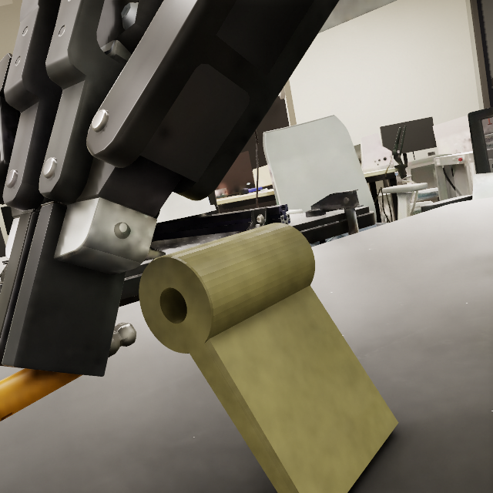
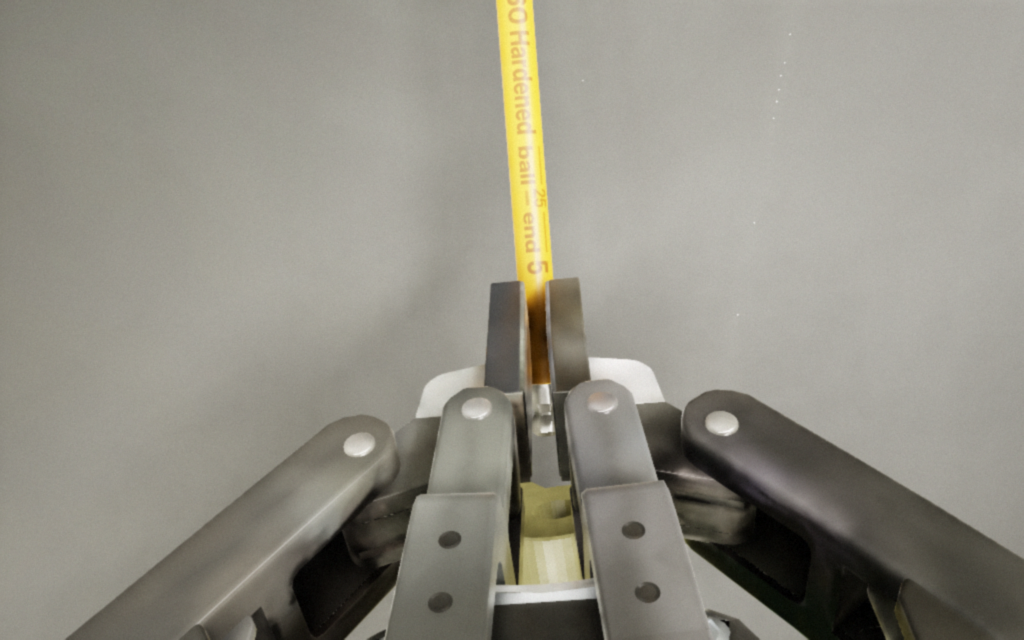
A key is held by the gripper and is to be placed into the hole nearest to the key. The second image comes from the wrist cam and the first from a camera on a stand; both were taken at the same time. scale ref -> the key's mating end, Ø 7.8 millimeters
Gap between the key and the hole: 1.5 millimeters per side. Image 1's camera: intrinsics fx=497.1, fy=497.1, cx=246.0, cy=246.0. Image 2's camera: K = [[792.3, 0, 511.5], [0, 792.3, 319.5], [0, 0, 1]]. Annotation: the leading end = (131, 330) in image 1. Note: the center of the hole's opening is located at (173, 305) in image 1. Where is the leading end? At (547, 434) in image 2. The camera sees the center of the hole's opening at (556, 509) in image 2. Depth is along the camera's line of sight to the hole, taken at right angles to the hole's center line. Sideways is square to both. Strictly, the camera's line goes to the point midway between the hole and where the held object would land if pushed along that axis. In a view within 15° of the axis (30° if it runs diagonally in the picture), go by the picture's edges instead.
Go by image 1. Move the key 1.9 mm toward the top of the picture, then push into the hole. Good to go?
Not yet. Swing the key's tail end 4.3° toward the top of the picture and 5.8° toward the viewer, pivoting on its leading end. Then make that move, and slide it straight in.
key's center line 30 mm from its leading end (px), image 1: (23, 388)
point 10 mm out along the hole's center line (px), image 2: (549, 464)
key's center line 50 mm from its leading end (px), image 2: (528, 201)
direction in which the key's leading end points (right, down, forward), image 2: [0.08, 1.00, 0.03]
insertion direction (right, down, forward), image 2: [0.16, 0.98, 0.12]
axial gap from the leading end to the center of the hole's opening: 15.9 mm
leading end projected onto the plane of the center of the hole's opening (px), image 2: (558, 505)
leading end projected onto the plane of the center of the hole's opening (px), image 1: (173, 312)
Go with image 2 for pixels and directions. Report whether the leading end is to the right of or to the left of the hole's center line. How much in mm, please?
right, 0.5 mm
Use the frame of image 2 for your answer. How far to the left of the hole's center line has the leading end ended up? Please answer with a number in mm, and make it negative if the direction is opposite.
-0.5
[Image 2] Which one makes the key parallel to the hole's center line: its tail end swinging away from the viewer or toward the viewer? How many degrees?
toward, 5.5°
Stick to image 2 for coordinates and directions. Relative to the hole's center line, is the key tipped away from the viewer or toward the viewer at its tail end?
away
